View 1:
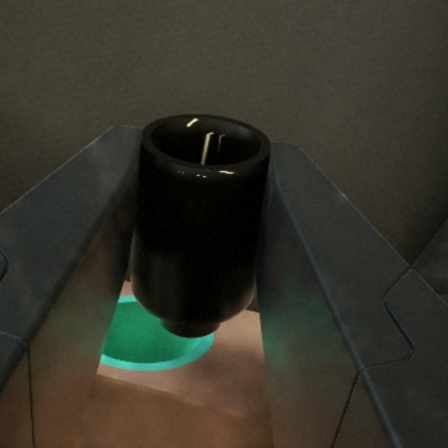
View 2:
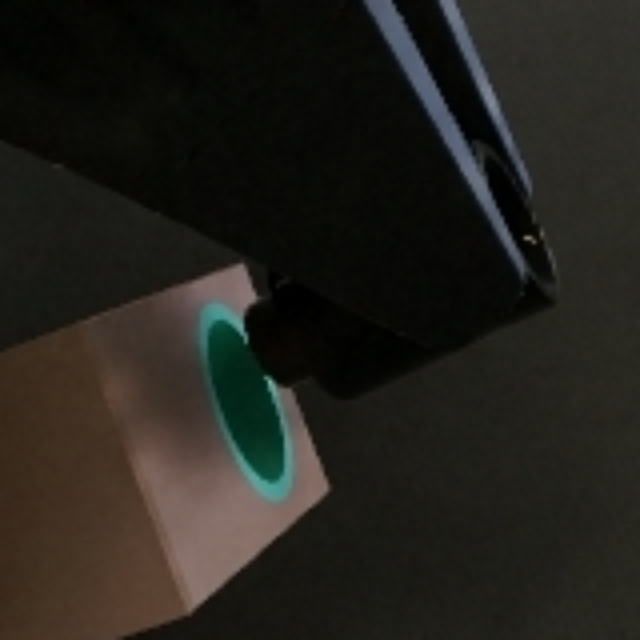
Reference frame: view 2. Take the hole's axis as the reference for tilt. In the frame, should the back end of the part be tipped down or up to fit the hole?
down

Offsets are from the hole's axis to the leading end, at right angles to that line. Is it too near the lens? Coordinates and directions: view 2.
Yes

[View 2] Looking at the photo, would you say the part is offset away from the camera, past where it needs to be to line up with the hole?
No

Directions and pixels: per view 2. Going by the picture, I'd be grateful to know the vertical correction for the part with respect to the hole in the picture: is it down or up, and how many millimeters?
Down, 4.4 mm

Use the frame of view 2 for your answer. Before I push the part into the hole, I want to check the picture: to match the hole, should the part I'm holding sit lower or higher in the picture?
lower
